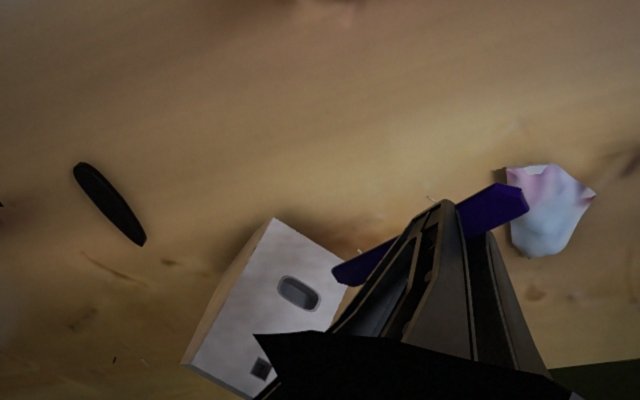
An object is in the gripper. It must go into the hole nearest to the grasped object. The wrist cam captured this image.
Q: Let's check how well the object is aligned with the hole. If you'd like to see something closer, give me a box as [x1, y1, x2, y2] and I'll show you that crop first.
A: [260, 210, 410, 360]
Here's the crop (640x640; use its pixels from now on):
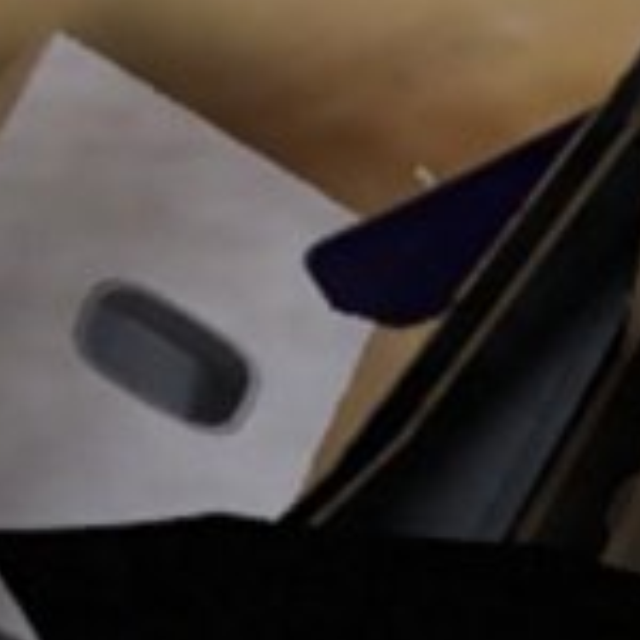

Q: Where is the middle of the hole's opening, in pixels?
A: (168, 357)

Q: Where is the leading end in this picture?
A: (342, 297)

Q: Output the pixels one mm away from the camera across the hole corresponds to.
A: 10.1

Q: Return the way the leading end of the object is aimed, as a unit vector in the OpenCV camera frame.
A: [-0.49, 0.36, 0.79]

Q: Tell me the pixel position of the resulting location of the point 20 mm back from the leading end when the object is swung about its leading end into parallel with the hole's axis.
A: (453, 255)

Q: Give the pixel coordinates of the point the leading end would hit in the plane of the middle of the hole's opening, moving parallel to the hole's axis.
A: (196, 351)

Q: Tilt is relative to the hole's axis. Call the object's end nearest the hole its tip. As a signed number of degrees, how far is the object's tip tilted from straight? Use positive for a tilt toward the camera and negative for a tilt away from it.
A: +10°

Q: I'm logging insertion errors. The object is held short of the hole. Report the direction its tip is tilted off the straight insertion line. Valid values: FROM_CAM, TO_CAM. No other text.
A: TO_CAM

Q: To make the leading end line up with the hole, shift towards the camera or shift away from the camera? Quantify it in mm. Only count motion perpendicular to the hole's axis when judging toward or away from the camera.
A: Towards, 2.9 mm

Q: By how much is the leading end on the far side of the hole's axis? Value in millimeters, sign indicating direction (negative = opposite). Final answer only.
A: 2.9

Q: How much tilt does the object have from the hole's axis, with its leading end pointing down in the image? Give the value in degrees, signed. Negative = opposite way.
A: 3
